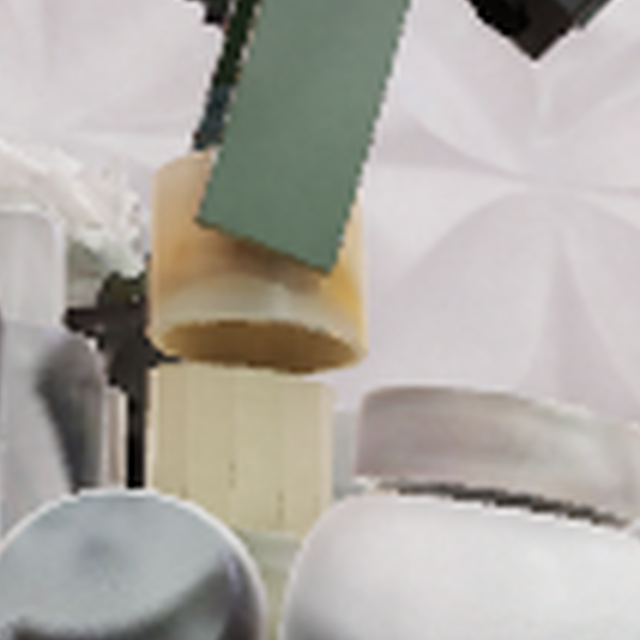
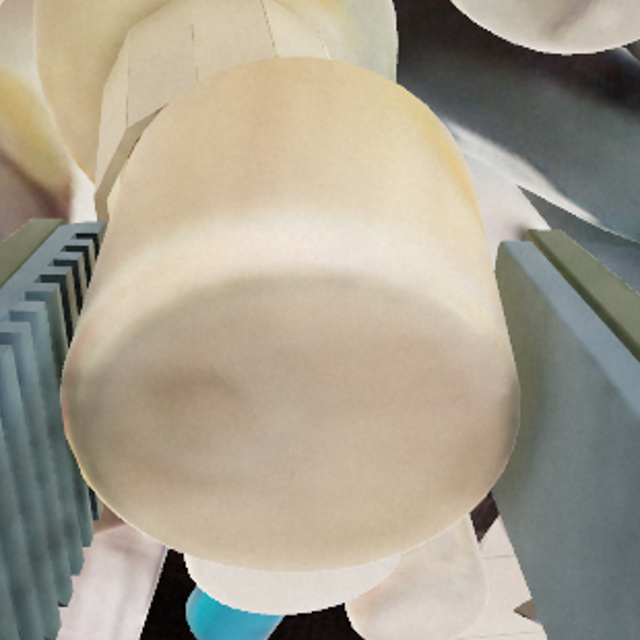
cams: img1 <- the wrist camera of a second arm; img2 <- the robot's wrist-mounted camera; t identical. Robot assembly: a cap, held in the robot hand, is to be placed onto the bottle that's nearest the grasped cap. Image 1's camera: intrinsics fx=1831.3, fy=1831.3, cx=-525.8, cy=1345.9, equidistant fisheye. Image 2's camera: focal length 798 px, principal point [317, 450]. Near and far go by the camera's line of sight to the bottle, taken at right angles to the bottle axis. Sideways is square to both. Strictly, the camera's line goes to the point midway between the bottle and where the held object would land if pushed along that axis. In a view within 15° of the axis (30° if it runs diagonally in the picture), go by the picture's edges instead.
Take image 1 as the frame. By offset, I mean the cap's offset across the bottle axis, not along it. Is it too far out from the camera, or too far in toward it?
Too far in toward the camera, 5 mm.
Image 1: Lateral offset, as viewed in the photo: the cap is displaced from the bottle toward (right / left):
Right
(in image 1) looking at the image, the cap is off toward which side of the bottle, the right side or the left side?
the right side
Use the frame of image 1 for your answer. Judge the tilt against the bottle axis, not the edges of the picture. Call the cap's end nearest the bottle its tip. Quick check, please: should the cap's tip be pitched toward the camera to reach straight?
No
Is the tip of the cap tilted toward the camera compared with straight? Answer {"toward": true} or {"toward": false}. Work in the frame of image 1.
{"toward": true}
